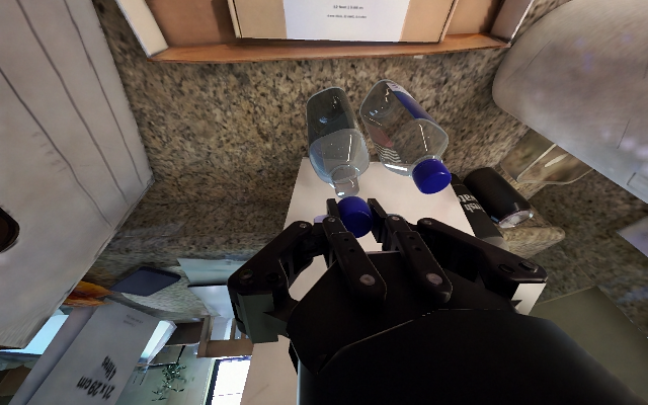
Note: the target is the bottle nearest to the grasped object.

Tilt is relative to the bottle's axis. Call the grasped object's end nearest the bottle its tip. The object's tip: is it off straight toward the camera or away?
Away, by 15.3°.
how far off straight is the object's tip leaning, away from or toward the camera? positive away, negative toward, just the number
+15.3°
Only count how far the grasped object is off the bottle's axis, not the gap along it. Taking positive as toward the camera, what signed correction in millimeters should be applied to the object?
-2.7 mm
